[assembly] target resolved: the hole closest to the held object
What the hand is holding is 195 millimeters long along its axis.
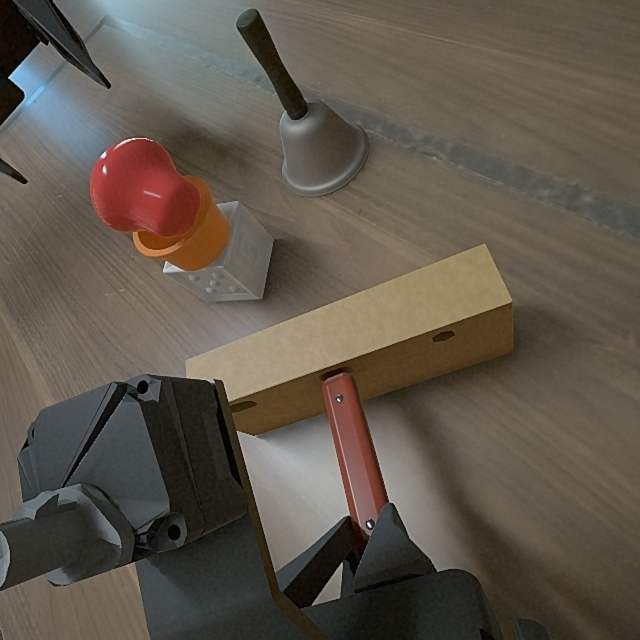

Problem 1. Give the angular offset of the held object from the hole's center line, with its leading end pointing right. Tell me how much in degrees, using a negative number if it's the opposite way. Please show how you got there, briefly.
Leading end at x=337, y=377
50 mm back along its center line: x=362, y=476
If it were straight, that would be at x=361, y=479
The difference has a component of 1.2 px right
At about 2.26 px/mm, that's 1.2 / 2.26 = 0.5 mm
Its back end leans asin(0.5 / 50) = 1° that way, so its leading end points left
So: -1
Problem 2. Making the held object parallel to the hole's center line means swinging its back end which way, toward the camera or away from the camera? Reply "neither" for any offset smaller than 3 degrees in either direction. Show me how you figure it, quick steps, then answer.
If it were straight, the held object would be seen about 69° from end-on
It's seen about 63° from end-on
Its back end leans 69 - 63 = 6° toward the camera, so its leading end points away from the camera
So: away
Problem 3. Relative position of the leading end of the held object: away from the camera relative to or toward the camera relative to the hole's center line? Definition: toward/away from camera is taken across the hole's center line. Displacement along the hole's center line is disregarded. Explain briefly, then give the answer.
Leading end at x=337, y=377, hole at x=335, y=373
Gap along the axis ≈ 3.6 mm
Pushed straight in, it lands at x=335, y=370
Its miss has a component of 2.9 px toward the camera
Scale that way ≈ 0.72 px/mm
Offset = 2.9 / 0.72 = 4.0 mm
So: toward
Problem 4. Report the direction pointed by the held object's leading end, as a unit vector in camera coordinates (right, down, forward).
[-0.20, -0.80, 0.57]
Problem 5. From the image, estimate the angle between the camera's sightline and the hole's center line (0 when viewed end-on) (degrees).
69 degrees
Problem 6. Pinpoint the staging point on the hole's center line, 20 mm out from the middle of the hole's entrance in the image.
x=344, y=411
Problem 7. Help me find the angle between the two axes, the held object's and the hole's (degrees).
7 degrees
